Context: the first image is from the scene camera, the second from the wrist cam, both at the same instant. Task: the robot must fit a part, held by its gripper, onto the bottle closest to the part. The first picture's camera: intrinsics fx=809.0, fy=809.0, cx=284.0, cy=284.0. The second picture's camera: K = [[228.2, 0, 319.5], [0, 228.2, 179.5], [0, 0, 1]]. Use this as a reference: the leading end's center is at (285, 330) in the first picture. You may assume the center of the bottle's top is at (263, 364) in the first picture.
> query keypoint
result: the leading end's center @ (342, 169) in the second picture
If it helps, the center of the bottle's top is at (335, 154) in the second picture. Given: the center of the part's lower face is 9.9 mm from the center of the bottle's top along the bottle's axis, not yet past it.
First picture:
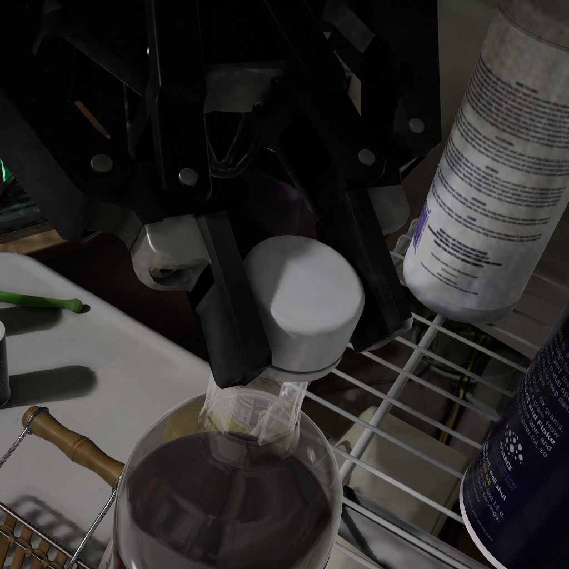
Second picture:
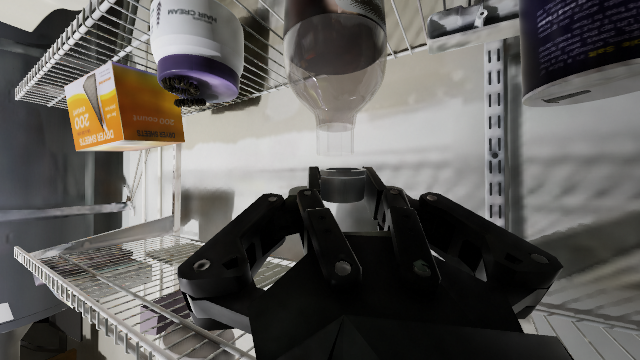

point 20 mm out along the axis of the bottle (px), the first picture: (276, 309)
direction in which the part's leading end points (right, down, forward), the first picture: [-0.26, 0.63, 0.73]
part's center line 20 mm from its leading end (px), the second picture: (342, 198)
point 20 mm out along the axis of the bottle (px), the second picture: (335, 184)
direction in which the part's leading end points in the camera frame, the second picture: [-0.01, -0.99, -0.12]
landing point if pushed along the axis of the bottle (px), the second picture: (342, 154)
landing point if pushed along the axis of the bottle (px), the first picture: (278, 356)

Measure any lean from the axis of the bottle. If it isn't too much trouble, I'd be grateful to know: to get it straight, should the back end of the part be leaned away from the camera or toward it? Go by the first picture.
Away

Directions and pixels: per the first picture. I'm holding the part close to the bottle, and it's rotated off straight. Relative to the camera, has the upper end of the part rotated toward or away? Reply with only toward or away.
toward

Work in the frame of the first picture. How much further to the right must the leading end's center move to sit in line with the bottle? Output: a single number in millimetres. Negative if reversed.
-3.4

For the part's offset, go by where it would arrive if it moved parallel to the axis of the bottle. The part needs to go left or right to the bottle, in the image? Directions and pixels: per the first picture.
Left

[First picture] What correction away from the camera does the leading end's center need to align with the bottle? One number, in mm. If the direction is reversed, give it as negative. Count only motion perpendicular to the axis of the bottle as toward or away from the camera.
-4.1

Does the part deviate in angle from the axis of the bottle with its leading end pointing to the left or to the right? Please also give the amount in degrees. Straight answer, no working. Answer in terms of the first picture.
left, 6 degrees

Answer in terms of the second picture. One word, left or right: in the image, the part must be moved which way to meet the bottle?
left

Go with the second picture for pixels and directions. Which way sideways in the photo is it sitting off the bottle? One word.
right
